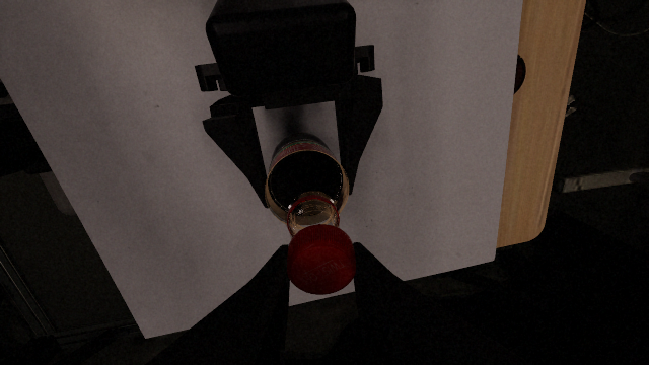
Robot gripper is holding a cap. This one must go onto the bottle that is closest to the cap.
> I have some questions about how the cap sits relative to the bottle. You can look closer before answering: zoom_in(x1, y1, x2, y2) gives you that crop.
zoom_in(270, 170, 390, 290)
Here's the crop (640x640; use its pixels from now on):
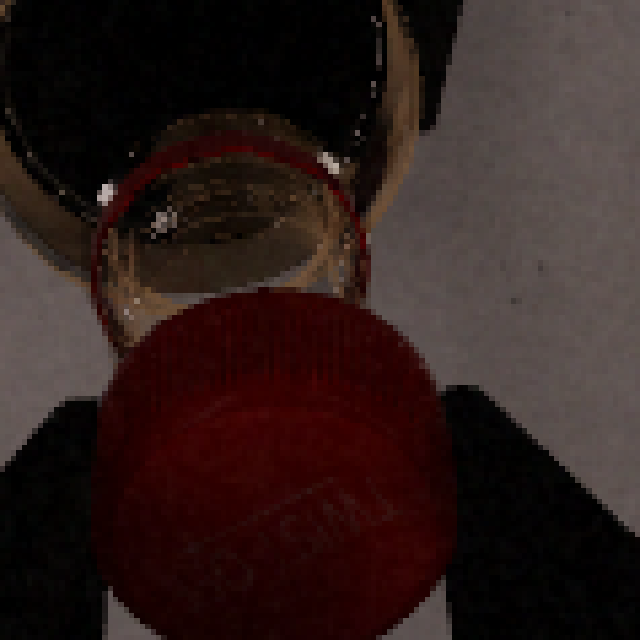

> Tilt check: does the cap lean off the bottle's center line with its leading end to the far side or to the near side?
near side

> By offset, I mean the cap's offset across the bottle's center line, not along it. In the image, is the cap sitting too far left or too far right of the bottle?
Right

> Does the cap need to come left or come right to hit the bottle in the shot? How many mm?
Left, 0.9 mm

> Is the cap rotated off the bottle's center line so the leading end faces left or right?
right

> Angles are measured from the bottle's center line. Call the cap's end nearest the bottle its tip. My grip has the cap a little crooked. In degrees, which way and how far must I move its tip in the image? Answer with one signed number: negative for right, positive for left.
6.0°

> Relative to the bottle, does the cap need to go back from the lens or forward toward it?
Back from the lens, 1.7 mm.

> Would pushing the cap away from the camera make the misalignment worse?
No
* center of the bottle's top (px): [242, 333]
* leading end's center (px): [271, 432]
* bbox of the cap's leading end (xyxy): [97, 284, 444, 564]
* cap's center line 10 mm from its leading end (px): [275, 516]
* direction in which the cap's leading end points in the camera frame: [-0.04, -0.41, 0.91]
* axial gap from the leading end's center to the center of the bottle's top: 19.4 mm
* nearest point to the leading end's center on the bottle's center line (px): [265, 450]
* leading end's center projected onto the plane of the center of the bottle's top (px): [248, 317]
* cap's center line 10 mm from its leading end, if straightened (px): [286, 506]
